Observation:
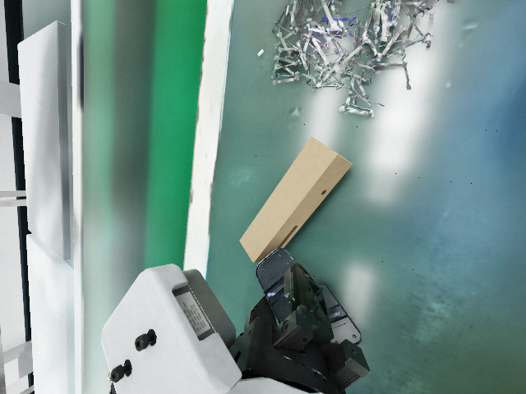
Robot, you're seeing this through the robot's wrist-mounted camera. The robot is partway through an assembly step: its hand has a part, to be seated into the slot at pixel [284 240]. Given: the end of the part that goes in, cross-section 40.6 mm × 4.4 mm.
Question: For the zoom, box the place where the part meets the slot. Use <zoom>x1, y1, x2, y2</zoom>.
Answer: <zoom>220, 200, 320, 300</zoom>
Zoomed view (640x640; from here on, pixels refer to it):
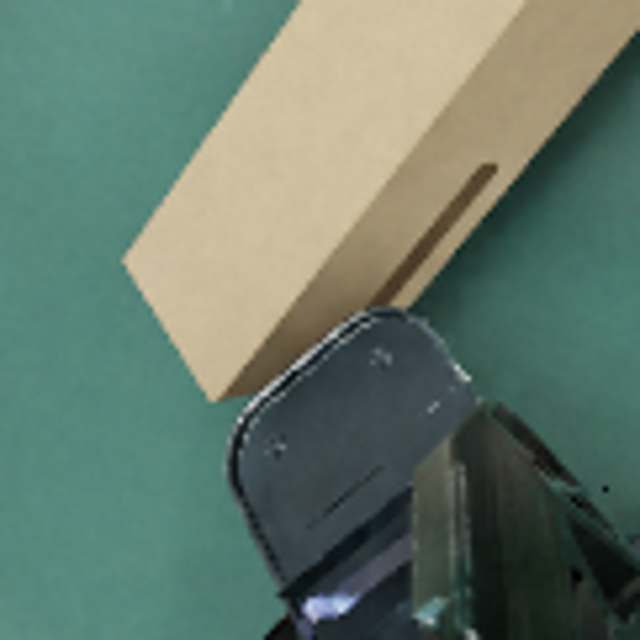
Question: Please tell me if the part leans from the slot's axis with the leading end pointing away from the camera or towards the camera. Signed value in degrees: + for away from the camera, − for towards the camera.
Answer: 9.8
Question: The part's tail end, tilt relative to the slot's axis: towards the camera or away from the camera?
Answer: Towards
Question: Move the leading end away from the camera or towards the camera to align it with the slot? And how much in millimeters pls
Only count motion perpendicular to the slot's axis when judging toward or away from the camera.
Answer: Can't tell exactly from this view: probably between 9 mm towards and 2 mm away. I'd look again from closer, or from another side.
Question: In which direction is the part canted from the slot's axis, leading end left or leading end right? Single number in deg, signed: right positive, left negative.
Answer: 2.9
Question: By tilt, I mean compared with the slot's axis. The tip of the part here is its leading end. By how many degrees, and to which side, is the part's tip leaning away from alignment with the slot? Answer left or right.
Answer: 2.9 degrees, right
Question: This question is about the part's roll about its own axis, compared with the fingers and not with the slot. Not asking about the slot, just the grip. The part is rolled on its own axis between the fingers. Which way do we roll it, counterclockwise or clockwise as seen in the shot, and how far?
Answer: Counterclockwise, 15.4°
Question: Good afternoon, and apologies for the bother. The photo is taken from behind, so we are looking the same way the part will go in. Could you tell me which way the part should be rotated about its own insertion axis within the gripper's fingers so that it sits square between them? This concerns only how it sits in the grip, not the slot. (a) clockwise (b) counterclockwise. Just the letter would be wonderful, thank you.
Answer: b
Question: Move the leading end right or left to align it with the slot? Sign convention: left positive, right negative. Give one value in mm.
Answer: -25
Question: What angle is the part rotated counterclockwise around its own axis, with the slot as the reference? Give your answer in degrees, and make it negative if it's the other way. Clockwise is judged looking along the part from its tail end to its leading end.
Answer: -23.6
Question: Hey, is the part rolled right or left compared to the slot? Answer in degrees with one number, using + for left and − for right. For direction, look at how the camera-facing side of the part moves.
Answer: -23.6
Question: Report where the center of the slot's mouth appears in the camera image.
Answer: (416, 257)
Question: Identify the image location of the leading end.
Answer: (304, 362)
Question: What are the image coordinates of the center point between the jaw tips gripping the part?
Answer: (401, 514)
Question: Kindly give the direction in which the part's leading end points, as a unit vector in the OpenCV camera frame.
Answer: [-0.44, -0.56, 0.70]
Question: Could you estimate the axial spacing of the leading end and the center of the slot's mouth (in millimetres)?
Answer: 2 mm
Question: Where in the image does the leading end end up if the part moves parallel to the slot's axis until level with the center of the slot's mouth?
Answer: (298, 353)
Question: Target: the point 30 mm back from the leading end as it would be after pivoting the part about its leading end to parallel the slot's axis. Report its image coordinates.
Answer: (415, 524)
